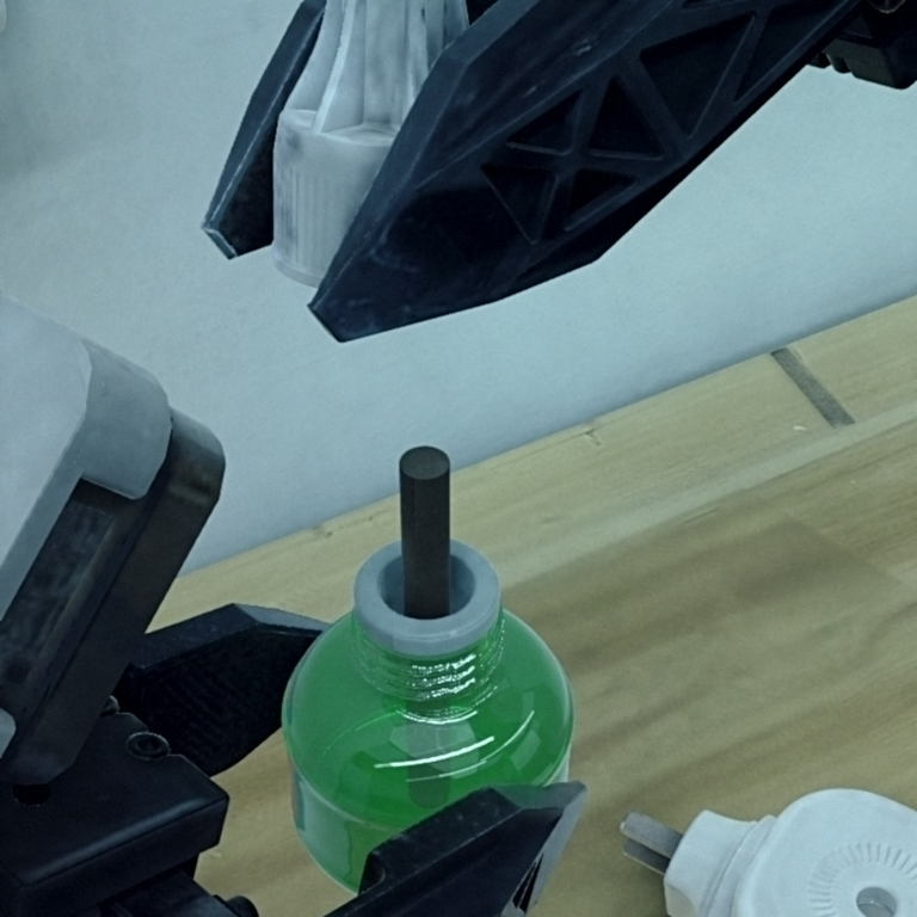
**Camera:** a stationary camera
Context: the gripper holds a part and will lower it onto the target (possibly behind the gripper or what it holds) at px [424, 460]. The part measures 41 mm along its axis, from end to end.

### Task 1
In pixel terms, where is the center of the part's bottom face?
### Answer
[389, 260]
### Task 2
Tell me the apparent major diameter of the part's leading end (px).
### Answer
236 px
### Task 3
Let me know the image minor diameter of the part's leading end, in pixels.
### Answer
71 px
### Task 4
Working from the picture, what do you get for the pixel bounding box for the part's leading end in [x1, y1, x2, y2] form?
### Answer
[271, 227, 507, 299]
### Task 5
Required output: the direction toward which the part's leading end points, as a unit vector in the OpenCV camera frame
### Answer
[-0.04, 0.91, 0.41]
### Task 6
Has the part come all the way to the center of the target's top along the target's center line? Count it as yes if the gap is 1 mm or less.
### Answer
No
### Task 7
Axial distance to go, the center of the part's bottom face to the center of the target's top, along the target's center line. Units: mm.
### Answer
34 mm
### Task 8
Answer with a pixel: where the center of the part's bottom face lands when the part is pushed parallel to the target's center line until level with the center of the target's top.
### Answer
[398, 477]
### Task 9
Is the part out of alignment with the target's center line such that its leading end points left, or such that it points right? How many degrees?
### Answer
Left, 4 degrees
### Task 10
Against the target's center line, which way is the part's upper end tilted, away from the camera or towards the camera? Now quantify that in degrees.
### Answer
Away, 16 degrees
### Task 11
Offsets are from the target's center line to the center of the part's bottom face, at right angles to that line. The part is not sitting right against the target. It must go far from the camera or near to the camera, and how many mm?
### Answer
Far from the camera, by 3 mm.
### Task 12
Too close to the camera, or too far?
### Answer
Too close.
